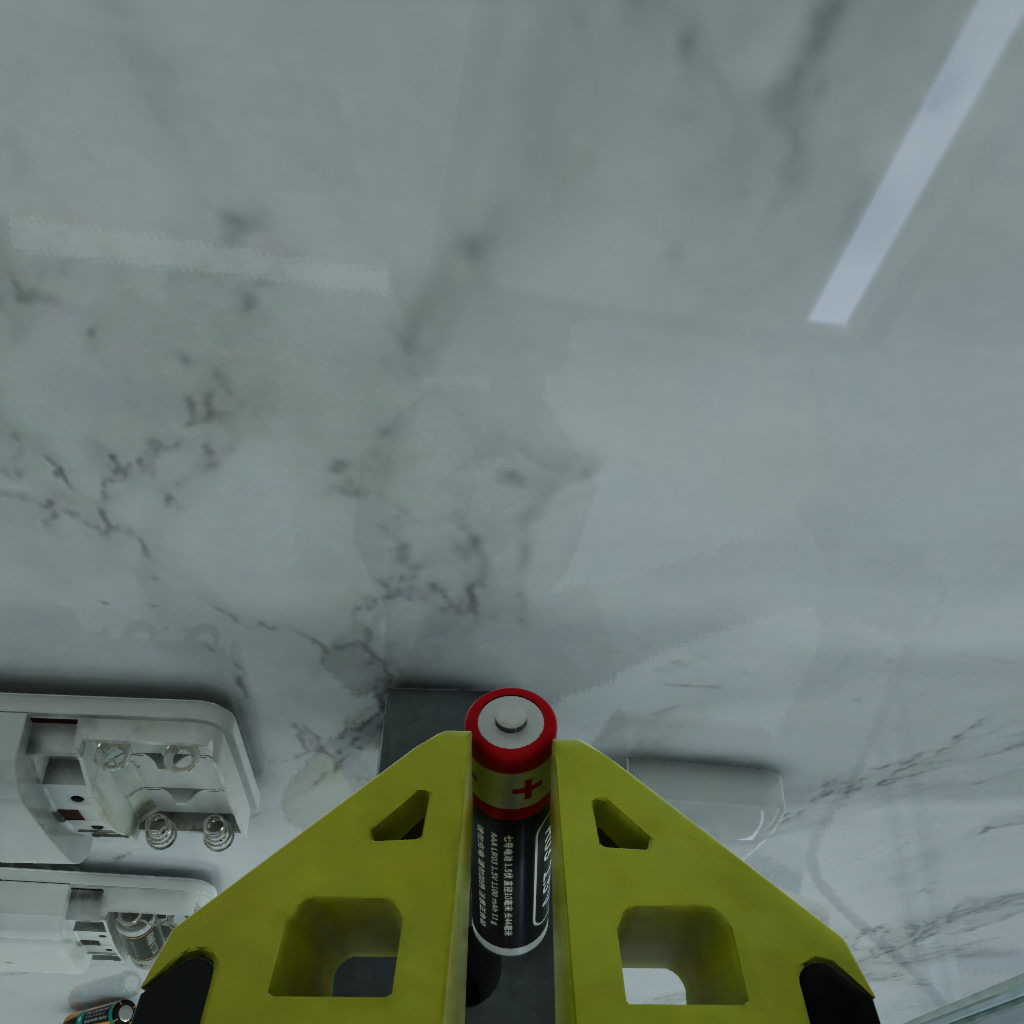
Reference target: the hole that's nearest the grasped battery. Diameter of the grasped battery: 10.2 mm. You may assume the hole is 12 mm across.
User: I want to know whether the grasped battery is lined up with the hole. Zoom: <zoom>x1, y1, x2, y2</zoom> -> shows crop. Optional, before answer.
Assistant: <zoom>350, 704, 670, 1024</zoom>
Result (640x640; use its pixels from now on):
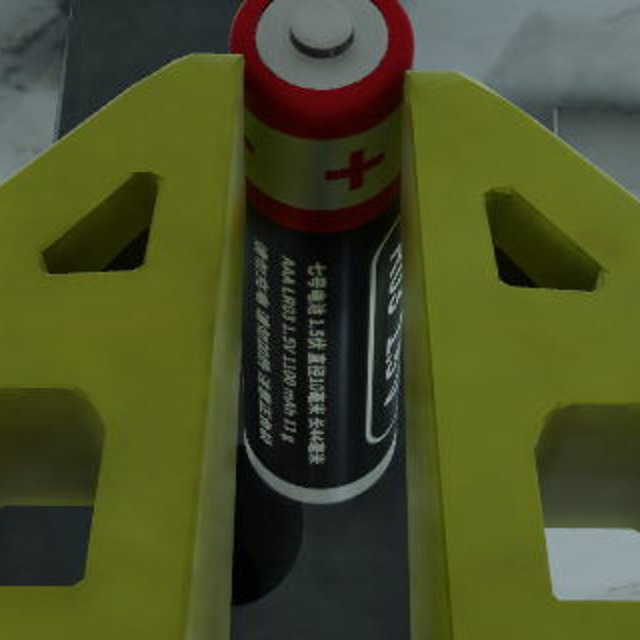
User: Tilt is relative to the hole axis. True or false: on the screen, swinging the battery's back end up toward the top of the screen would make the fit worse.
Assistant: True
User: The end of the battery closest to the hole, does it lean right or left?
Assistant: It leans right.
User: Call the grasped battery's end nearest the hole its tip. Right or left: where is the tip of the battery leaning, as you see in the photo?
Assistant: right
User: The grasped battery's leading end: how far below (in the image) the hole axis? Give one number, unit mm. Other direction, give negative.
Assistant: 0
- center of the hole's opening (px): (226, 523)
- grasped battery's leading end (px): (320, 438)
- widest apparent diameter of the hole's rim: 164 px
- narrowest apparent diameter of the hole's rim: 153 px
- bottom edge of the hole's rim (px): (224, 606)
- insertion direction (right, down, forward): [-0.15, 0.54, 0.83]
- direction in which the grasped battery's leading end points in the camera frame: [0.00, 0.75, 0.66]
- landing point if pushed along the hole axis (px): (266, 527)
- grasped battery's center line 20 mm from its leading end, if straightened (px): (369, 356)
